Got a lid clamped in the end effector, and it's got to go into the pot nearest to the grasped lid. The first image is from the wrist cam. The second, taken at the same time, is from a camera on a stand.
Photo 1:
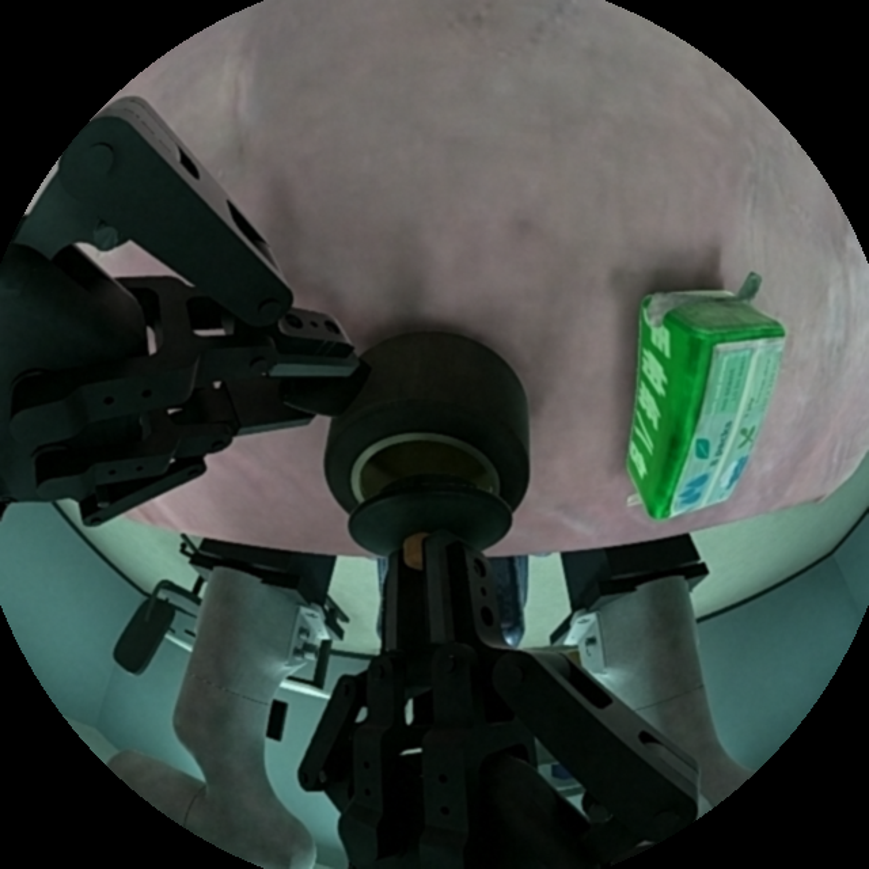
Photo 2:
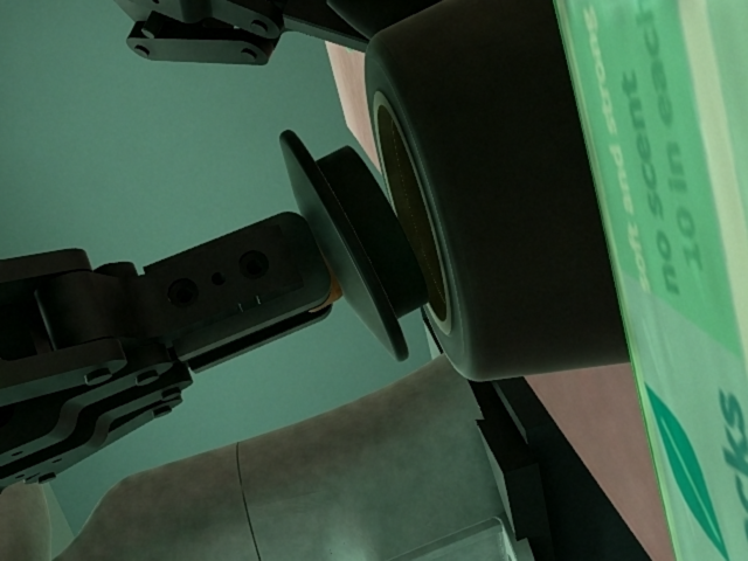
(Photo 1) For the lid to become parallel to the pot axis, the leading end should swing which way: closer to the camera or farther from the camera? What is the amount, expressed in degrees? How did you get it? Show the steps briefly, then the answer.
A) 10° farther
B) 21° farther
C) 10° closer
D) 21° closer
If it were straight, the lid would be seen about 50° from end-on
It's seen about 60° from end-on
Its back end leans 60 - 50 = 10° farther from the camera, so its leading end points closer to the camera
Answer: A
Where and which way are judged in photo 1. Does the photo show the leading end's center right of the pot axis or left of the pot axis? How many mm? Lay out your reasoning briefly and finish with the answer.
Leading end at (429, 503), pot at (424, 492)
Gap along the axis ≈ 6.2 mm
Pushed straight in, it lands at (430, 491)
Its miss has a component of 5.4 px right
Scale that way ≈ 2.49 px/mm
Offset = 5.4 / 2.49 = 2.2 mm
Answer: 2.2 mm right
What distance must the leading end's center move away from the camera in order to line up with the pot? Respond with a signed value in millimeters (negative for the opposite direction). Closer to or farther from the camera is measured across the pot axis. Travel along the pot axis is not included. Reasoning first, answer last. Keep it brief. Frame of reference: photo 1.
Photo 1: leading end at (429, 503), pot at (424, 492)
Photo 2: leading end at (387, 224), pot at (410, 214)
Let g be the gap along the axis, d the offset away from photo 1's camera, and s the offset to the right in photo 1
s ≈ 2.2 mm
In photo 1 it looks 4.4 mm out along the axis: 0.75 g + 0.66 d - 0.01 s = 4.4
In photo 2 it looks 0.8 mm across the axis (down is positive): 0.87 d + 0.49 s = 0.8
Solving: g = 6.2 mm, d = -0.3 mm
Answer: +0.3
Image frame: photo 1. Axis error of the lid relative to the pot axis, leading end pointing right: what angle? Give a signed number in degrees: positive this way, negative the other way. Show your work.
Leading end at (429, 503)
10 mm back along its center line: (430, 526)
If it were straight, that would be at (427, 524)
The difference has a component of 3.2 px right
At about 2.71 px/mm, that's 3.2 / 2.71 = 1.2 mm
Its back end leans asin(1.2 / 10) = 7° that way, so its leading end points left
Answer: -7
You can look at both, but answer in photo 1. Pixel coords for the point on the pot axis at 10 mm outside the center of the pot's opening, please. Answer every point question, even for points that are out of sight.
(422, 511)
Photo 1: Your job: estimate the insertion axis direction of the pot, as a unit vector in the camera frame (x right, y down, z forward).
[0.05, -0.61, 0.79]
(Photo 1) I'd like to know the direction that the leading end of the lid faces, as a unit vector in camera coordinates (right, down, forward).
[-0.06, -0.74, 0.67]
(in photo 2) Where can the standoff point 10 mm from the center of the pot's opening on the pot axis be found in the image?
(370, 225)
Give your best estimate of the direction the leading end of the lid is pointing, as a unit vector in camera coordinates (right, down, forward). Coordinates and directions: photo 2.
[0.88, -0.46, 0.08]
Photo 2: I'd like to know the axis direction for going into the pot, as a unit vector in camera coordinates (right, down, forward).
[0.96, -0.28, 0.07]
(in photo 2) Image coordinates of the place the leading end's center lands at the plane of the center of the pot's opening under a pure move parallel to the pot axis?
(412, 217)
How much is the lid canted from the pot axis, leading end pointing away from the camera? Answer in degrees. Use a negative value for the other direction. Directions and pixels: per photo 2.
+1
